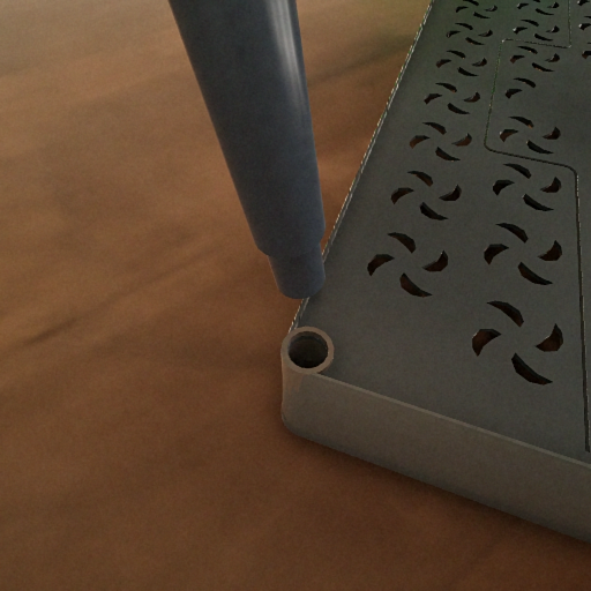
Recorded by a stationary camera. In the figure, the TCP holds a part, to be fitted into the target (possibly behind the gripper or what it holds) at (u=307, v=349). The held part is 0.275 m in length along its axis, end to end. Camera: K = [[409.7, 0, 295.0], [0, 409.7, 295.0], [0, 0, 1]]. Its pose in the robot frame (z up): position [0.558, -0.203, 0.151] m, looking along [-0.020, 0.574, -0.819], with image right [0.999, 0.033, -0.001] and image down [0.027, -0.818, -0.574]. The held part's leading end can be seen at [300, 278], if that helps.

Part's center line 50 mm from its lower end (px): [254, 86]
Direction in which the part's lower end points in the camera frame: [0.15, 0.55, 0.82]
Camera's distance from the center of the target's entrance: 12.9 cm
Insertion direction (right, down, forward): [0.00, 0.57, 0.82]
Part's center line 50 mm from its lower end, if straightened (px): [303, 78]
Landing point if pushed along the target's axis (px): [299, 340]

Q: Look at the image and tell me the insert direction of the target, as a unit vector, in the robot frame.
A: [0.00, 0.00, -1.00]

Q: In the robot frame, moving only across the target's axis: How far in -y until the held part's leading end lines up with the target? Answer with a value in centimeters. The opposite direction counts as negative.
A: 0.31

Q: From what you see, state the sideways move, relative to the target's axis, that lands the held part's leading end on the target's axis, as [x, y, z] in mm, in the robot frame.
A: [2.6, -3.1, 0.0]

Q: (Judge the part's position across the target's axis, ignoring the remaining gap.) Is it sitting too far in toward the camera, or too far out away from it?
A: Too far out away from it

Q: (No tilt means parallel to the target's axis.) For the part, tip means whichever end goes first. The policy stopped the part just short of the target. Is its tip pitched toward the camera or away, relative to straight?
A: Its tip is pitched away from the camera.

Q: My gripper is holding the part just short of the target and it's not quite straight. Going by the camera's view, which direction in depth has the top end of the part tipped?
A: Toward the camera

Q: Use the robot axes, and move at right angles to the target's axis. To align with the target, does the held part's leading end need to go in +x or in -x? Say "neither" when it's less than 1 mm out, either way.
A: +x

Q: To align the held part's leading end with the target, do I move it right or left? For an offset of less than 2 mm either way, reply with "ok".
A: Right

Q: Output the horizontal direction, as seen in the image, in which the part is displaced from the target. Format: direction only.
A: left

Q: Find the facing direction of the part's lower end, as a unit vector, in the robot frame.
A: [0.15, 0.03, -0.99]
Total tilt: 9 deg
